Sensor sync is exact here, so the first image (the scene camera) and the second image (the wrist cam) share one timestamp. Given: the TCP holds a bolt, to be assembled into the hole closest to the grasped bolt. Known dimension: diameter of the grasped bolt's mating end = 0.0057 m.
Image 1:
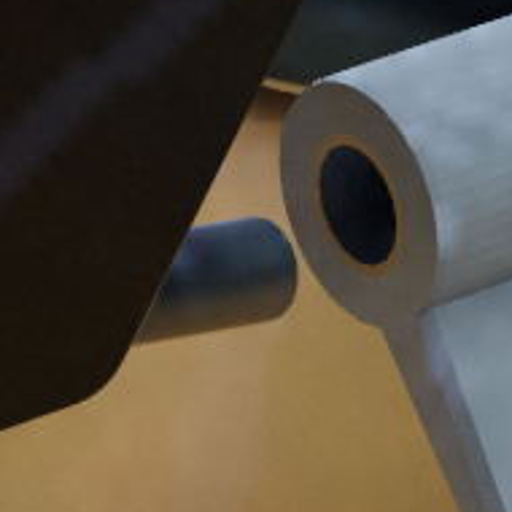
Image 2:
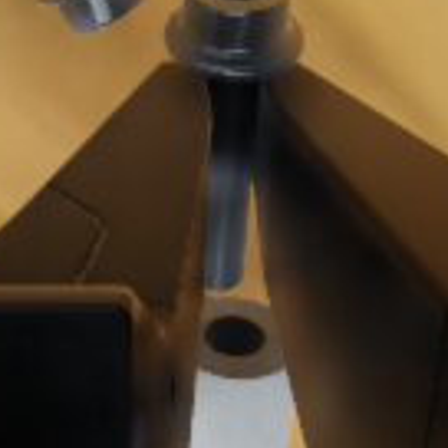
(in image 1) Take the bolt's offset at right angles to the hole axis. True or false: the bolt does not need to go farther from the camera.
False

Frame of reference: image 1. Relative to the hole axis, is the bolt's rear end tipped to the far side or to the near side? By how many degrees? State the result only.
6° to the near side

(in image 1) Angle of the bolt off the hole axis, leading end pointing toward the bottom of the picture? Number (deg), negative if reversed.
7

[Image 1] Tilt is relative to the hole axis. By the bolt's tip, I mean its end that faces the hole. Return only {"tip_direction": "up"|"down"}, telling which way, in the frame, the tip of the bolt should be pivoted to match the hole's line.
{"tip_direction": "up"}
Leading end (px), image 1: [267, 268]
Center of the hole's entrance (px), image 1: [357, 205]
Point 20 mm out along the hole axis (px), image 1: [62, 308]
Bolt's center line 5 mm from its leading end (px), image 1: [195, 280]
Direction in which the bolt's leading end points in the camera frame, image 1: [0.77, -0.14, 0.63]
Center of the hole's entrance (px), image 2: [234, 336]
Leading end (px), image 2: [217, 273]
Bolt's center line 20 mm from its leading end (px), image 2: [227, 128]
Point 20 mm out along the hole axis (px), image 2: [248, 181]
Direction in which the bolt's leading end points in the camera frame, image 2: [0.00, 0.82, 0.58]
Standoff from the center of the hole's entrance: 8.0 mm
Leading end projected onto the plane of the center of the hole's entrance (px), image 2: [212, 333]
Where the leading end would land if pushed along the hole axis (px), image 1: [384, 226]

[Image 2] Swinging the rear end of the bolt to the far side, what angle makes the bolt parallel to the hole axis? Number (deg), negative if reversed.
10
